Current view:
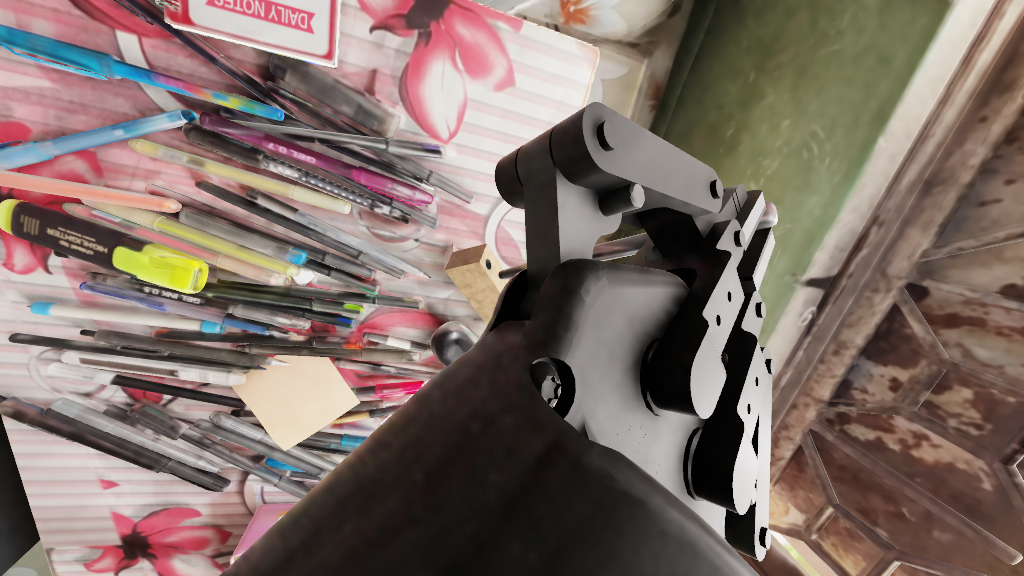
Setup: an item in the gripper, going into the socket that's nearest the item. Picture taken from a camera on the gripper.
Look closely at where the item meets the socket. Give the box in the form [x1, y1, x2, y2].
[450, 230, 550, 330]
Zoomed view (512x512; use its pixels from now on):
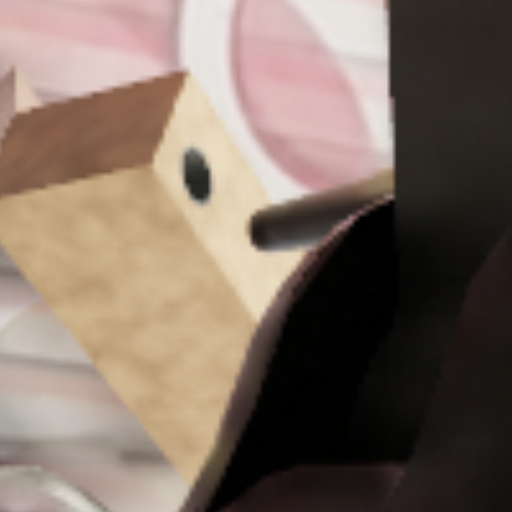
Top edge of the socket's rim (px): (191, 148)
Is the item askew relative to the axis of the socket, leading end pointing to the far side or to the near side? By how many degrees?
20° to the far side
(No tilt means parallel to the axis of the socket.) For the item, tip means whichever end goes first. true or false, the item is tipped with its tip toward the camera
false
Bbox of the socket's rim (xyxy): [182, 149, 211, 202]
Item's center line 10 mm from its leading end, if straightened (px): (323, 219)
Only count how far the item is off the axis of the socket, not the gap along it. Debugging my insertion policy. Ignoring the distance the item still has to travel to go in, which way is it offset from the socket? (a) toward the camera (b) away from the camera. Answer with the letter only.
a
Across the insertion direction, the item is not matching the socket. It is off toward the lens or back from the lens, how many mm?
Toward the lens, 5.4 mm.
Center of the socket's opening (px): (197, 175)
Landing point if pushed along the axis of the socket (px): (192, 245)
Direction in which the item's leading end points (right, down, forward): [-0.68, 0.12, 0.72]
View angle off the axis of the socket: 60°
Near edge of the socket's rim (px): (183, 178)
